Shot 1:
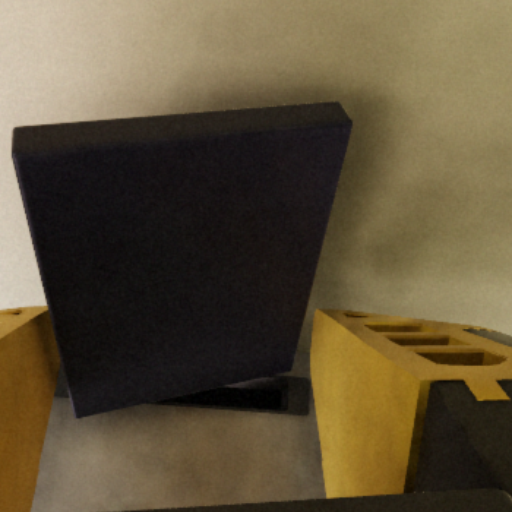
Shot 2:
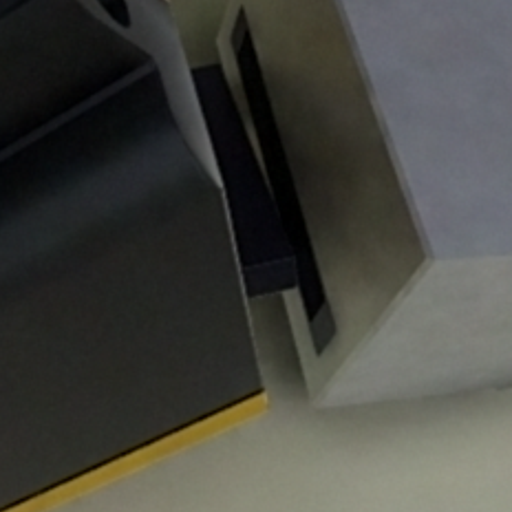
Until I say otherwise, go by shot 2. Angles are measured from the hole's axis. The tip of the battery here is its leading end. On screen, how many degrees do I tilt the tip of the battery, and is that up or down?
10°, down

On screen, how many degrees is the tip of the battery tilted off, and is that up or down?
10°, up

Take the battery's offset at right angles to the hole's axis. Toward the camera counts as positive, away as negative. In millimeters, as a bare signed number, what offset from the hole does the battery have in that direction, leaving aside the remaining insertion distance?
-0.9

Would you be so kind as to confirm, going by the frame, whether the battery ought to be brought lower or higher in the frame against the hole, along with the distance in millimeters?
Lower, 0.6 mm

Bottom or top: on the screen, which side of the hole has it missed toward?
top

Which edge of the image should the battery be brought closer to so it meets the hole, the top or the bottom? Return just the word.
bottom

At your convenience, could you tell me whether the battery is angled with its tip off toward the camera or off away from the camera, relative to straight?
Toward

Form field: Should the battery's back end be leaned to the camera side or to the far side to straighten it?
The back end should be leaned 12° to the camera side.

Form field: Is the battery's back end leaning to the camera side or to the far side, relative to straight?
The back end leans 12° to the far side.
